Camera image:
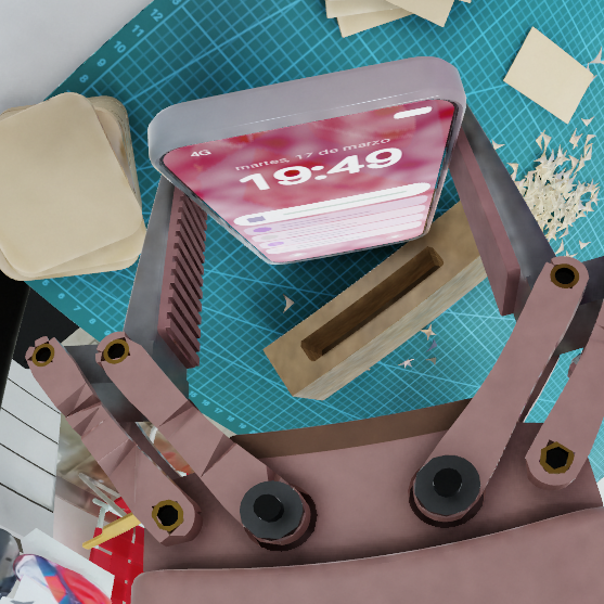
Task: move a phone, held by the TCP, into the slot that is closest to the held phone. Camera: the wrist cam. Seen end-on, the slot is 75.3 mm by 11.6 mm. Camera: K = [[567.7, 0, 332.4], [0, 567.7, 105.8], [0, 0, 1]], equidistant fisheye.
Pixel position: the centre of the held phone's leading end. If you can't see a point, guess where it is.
[346, 242]
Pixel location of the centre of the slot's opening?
[371, 304]
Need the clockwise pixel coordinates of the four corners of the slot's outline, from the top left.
[298, 343], [429, 244], [445, 262], [311, 363]
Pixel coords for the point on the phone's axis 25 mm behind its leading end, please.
[342, 230]
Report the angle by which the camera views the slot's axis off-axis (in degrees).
16.4
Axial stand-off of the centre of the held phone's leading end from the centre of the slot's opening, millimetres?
7.5 mm
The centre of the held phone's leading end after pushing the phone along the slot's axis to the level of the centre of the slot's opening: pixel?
[350, 247]
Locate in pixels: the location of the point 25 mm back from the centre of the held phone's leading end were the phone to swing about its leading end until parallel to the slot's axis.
[331, 225]
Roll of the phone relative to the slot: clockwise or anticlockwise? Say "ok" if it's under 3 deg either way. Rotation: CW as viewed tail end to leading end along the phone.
Clockwise
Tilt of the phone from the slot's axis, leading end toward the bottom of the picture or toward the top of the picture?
Up
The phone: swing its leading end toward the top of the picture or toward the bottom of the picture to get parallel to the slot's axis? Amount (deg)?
6.5 deg down
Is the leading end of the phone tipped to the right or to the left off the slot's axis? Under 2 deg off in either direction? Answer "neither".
Left
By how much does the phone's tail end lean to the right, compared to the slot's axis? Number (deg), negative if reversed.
+10.3
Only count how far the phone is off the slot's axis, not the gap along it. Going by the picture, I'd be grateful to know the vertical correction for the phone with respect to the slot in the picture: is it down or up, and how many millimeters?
Down, 28.3 mm
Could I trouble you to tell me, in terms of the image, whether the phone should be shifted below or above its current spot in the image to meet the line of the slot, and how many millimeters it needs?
Below, 28.3 mm
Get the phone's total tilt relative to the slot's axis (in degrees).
12.2
